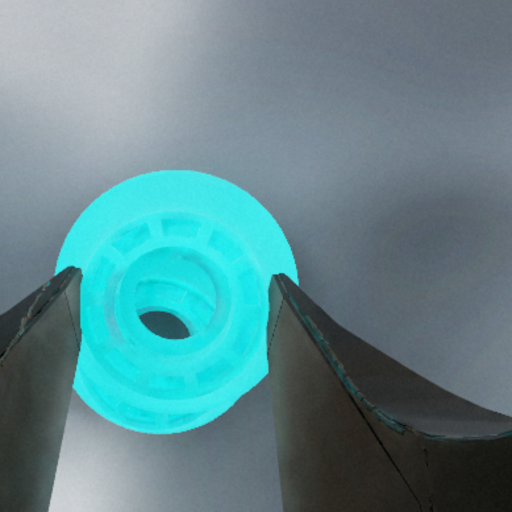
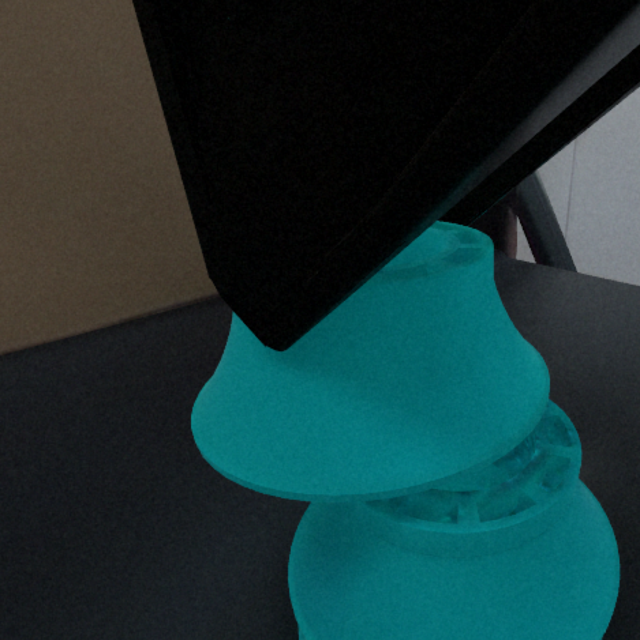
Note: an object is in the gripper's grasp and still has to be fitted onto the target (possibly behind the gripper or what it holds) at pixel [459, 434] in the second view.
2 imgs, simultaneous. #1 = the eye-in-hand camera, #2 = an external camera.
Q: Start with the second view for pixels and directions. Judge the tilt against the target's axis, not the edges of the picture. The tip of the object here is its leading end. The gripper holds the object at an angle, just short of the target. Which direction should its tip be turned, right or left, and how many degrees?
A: Left, 3 degrees
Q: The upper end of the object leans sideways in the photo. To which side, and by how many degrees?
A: Left, 3°
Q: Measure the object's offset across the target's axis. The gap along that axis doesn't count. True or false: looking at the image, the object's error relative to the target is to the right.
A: False
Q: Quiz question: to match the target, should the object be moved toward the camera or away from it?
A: Toward it
